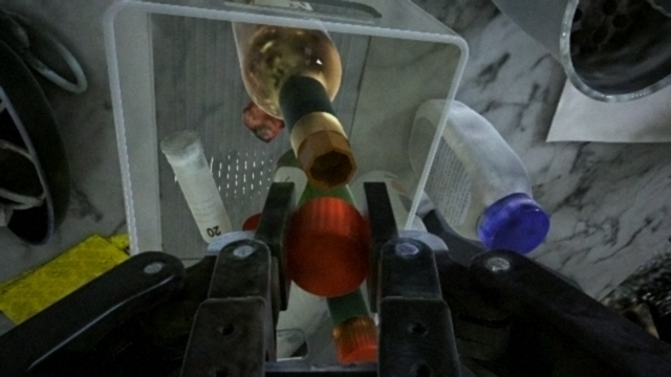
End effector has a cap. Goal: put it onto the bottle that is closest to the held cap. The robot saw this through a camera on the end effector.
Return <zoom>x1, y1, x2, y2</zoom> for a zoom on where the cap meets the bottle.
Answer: <zoom>170, 100, 400, 330</zoom>
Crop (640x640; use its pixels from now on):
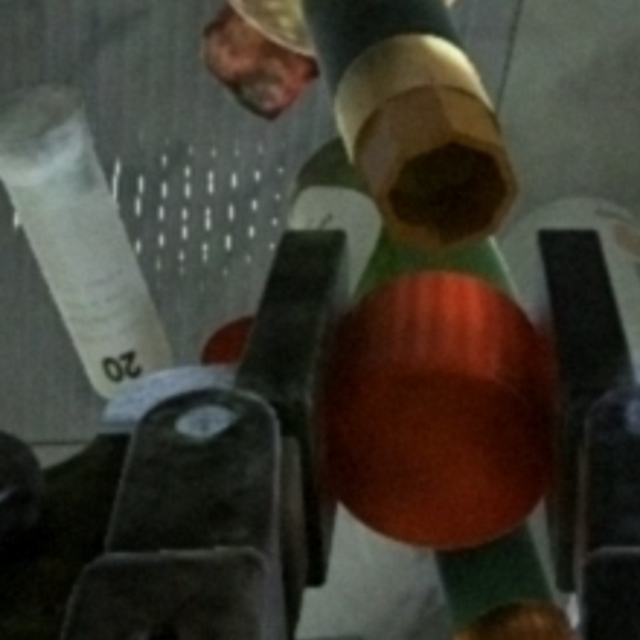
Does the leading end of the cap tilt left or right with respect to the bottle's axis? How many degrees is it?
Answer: right, 8°
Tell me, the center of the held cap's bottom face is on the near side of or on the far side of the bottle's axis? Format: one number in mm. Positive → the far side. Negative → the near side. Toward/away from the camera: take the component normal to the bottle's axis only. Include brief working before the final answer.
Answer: Leading end at [438, 360], bottle at [447, 195]
Gap along the axis ≈ 27.5 mm
Pushed straight on, it lands at [392, 218]
Its miss has a component of 3.0 px to the far side
Scale that way ≈ 6.33 px/mm
Offset = 3.0 / 6.33 = 0.5 mm
So: +0.5
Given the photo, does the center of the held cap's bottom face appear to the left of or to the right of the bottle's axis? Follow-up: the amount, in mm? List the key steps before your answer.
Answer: Leading end at [438, 360], bottle at [447, 195]
Gap along the axis ≈ 27.5 mm
Pushed straight on, it lands at [392, 218]
Its miss has a component of 58.9 px left
Scale that way ≈ 7.9 px/mm
Offset = 58.9 / 7.9 = 7.5 mm
So: left, 7.5 mm
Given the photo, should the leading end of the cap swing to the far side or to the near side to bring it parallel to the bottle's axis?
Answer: near side
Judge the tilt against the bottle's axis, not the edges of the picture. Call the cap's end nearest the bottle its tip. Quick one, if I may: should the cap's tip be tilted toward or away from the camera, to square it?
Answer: Toward
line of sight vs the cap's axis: 32°
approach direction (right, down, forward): [-0.22, -0.59, 0.78]
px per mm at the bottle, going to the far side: 6.3
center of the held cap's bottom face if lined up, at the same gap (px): [501, 335]
